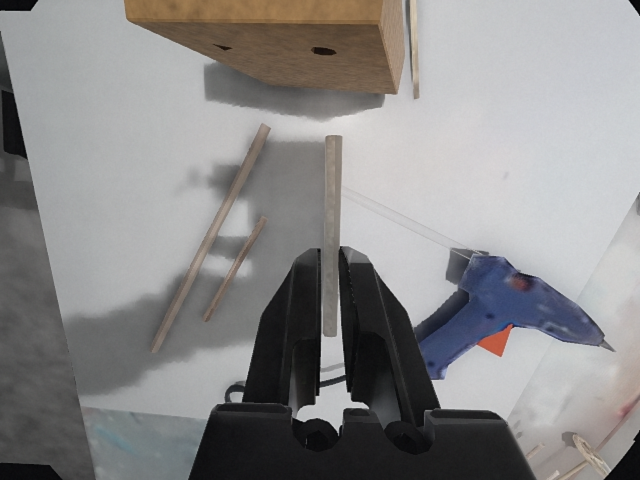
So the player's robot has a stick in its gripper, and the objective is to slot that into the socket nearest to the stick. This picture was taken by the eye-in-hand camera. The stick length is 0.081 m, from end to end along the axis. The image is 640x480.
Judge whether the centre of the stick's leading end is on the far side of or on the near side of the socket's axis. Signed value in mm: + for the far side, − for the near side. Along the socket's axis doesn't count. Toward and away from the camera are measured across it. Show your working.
Leading end at (334, 136), socket at (323, 51)
Gap along the axis ≈ 23.9 mm
Pushed straight in, it lands at (343, 62)
Its miss has a component of 8.6 px to the far side
Scale that way ≈ 0.86 px/mm
Offset = 8.6 / 0.86 = 10.0 mm
Answer: +10.0

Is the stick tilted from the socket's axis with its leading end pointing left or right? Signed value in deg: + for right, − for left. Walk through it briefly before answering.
Leading end at (334, 136)
50 mm back along its center line: (331, 264)
If it were straight, that would be at (318, 256)
The difference has a component of 11.9 px right
At about 2.33 px/mm, that's 11.9 / 2.33 = 5.1 mm
Its back end leans asin(5.1 / 50) = 6° that way, so its leading end points left
Answer: -6

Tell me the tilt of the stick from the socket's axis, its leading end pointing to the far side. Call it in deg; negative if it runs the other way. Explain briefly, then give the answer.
If it were straight, the stick would be seen about 90° from end-on
It's seen about 79° from end-on
Its back end leans 90 - 79 = 11° to the near side, so its leading end points to the far side
Answer: +11

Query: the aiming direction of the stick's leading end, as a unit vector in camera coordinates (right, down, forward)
[0.01, -0.98, -0.18]

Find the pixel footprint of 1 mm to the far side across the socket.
1.0
